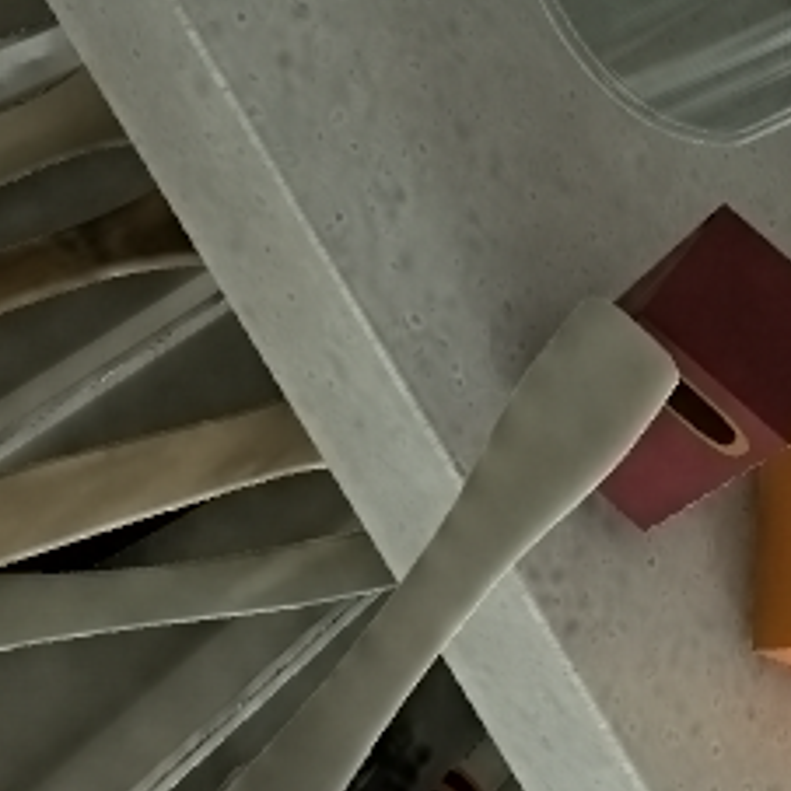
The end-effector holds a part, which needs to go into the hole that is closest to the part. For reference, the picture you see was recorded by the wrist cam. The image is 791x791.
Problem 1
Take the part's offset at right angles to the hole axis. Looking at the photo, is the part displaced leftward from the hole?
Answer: Yes
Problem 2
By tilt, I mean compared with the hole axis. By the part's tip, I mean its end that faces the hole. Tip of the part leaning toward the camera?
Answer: No
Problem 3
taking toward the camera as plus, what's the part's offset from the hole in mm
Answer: +13.9 mm
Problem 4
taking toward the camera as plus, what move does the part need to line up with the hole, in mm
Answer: -13.9 mm
